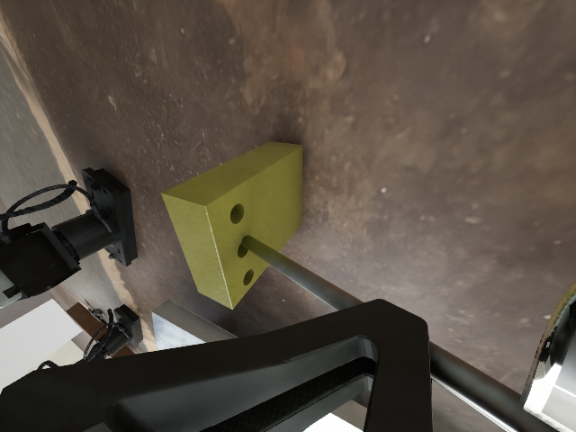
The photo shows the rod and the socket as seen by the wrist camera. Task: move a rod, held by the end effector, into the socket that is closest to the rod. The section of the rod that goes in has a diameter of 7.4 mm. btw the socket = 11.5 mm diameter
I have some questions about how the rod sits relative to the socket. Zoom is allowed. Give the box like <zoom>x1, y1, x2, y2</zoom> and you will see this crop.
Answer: <zoom>230, 180, 330, 280</zoom>
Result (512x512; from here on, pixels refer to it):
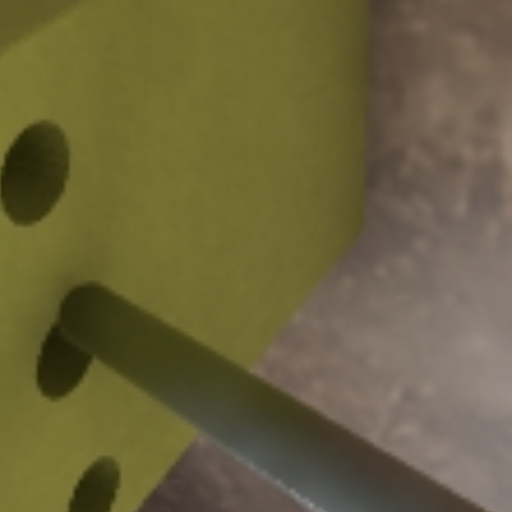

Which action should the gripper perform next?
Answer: Tilt the rod's back end 8° up in the image and 27° farther from the camera, pivoting on its leading end. Shift the rod 5.2 mm down in the image and 2.7 mm farther from the camera. Then guide it straight in.
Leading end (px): (82, 310)
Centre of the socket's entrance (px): (67, 352)
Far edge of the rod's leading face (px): (107, 321)
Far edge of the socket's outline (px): (91, 360)
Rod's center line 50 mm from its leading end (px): (352, 483)
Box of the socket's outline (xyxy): [36, 305, 97, 399]
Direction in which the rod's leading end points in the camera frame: [-0.59, -0.20, 0.78]
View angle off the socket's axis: 58°
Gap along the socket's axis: 1.5 mm
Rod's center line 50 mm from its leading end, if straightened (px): (490, 452)
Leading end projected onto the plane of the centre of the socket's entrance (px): (72, 306)
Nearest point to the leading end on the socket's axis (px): (77, 356)
